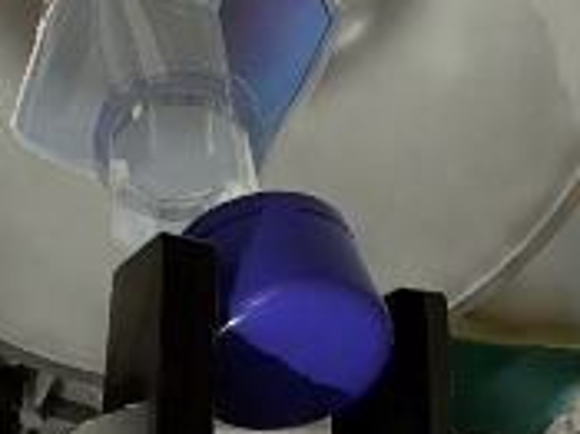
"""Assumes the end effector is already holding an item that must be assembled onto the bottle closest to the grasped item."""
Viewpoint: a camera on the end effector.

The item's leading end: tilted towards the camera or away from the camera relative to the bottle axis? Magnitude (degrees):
towards, 3°

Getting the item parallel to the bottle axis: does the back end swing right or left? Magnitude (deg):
left, 6°

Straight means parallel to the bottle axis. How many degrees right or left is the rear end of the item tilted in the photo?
6° right.

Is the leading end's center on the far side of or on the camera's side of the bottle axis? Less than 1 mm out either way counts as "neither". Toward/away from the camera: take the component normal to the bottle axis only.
far side

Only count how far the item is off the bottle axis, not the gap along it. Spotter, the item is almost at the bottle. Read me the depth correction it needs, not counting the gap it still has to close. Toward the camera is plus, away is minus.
+4.4 mm

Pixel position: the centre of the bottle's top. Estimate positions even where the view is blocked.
[183, 215]

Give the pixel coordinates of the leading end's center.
[260, 270]

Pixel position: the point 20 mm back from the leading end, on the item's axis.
[291, 362]

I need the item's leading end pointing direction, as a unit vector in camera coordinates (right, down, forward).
[-0.20, -0.49, 0.85]

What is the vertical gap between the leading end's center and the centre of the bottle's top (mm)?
11.2 mm

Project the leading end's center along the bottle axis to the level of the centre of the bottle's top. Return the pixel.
[253, 228]

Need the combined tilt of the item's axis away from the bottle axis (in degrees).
7°
